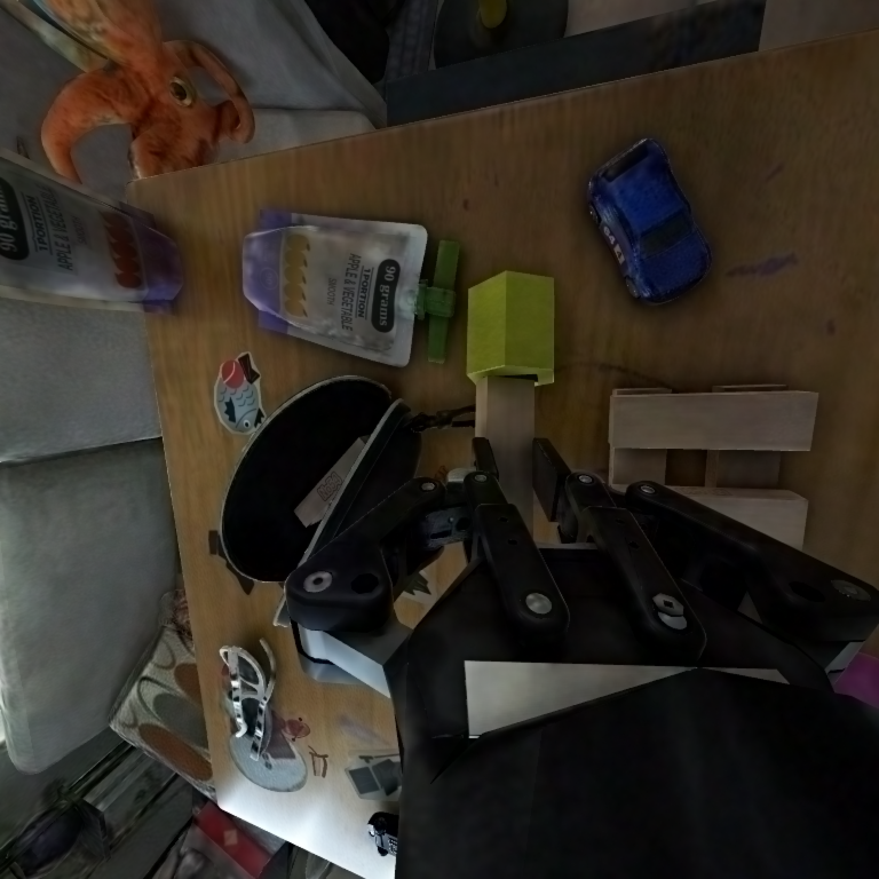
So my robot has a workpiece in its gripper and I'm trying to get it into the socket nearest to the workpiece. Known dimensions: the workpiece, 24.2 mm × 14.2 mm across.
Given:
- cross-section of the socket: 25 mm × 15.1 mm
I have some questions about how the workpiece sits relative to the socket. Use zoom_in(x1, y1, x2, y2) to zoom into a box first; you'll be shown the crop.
zoom_in(390, 350, 570, 530)
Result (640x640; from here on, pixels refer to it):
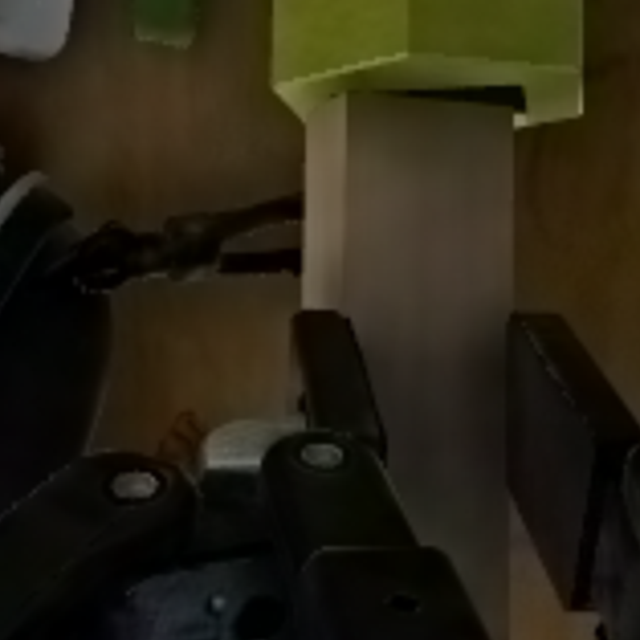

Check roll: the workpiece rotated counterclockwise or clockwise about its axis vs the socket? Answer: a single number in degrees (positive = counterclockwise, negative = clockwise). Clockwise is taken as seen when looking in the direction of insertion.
-34

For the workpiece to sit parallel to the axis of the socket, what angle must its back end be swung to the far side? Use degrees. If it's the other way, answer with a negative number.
-1

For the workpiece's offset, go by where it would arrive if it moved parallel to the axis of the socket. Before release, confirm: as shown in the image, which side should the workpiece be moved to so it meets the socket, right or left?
Right

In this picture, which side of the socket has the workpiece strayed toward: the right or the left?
It has strayed toward the left.

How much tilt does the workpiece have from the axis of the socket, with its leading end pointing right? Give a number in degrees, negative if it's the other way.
0

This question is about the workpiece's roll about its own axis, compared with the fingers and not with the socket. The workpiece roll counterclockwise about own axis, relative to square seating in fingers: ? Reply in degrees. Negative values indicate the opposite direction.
-16
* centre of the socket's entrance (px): (430, 103)
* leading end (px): (408, 109)
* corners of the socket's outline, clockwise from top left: (329, 94), (522, 84), (527, 112), (350, 120)
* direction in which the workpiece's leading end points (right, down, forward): [0.02, -1.00, 0.06]
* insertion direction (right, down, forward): [0.03, -1.00, 0.08]
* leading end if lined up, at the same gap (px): (430, 113)
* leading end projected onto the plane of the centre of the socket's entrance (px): (408, 99)
